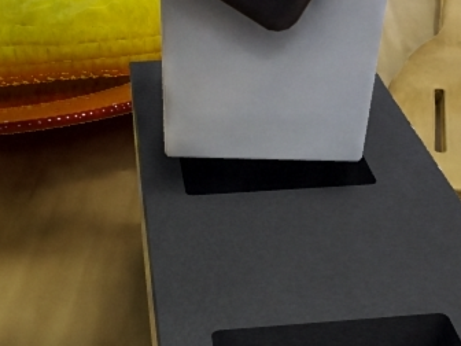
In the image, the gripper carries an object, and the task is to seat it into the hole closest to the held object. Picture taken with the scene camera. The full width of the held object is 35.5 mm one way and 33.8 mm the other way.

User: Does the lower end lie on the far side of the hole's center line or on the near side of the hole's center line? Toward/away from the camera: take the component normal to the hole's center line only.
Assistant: Near side

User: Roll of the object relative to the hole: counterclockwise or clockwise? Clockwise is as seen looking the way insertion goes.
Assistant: Clockwise

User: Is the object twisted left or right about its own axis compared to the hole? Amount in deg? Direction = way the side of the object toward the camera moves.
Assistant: Left, 8 deg
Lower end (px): (261, 118)
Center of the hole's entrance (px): (267, 145)
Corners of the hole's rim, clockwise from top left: (171, 111), (335, 103), (378, 184), (186, 195)
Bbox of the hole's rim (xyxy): [171, 103, 378, 195]
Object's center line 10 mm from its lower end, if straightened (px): (263, 67)
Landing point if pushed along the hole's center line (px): (259, 147)
